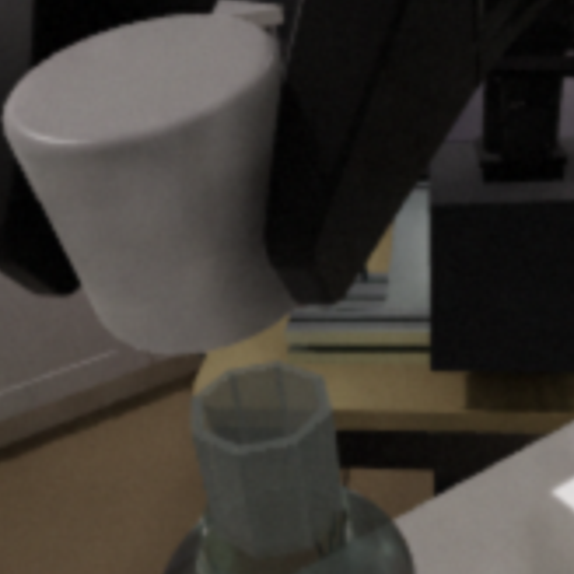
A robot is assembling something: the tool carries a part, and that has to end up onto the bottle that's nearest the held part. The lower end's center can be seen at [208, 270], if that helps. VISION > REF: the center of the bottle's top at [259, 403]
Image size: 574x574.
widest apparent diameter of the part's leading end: 231 px
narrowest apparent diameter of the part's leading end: 145 px
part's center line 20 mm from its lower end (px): [143, 83]
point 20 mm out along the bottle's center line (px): [233, 256]
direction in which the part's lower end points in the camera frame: [0.15, 0.69, 0.70]
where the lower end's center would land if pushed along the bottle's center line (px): [239, 428]
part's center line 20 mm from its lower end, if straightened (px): [166, 62]
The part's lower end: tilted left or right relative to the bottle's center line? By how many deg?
right, 6 degrees
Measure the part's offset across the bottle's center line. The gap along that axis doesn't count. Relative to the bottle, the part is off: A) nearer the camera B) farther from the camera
A
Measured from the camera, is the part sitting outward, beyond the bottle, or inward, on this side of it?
Inward
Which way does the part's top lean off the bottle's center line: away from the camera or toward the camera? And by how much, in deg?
toward, 13 degrees
